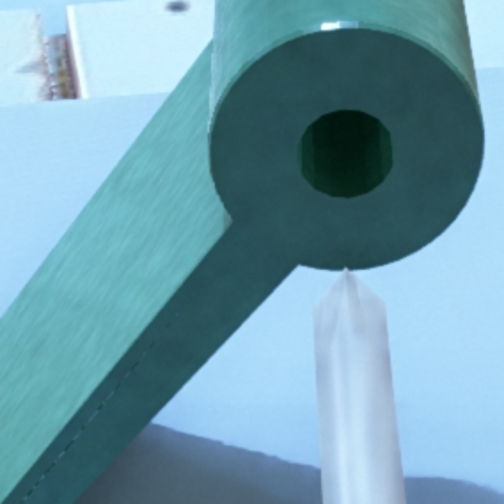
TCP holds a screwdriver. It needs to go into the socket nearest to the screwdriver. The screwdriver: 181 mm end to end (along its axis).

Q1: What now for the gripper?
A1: Swing the screwdriver's tail end 2° away from the camera, pivoting on its leading end. Move the screwdriver 3.2 mm away from the camera. Then slide it straight in.

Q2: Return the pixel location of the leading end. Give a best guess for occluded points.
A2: [346, 272]

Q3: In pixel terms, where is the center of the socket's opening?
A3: [345, 154]

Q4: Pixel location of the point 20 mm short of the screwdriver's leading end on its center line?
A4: [357, 432]

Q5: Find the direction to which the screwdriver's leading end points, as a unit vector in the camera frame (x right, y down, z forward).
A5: [0.03, -0.60, 0.80]

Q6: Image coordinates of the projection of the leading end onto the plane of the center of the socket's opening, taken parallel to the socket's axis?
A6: [338, 117]
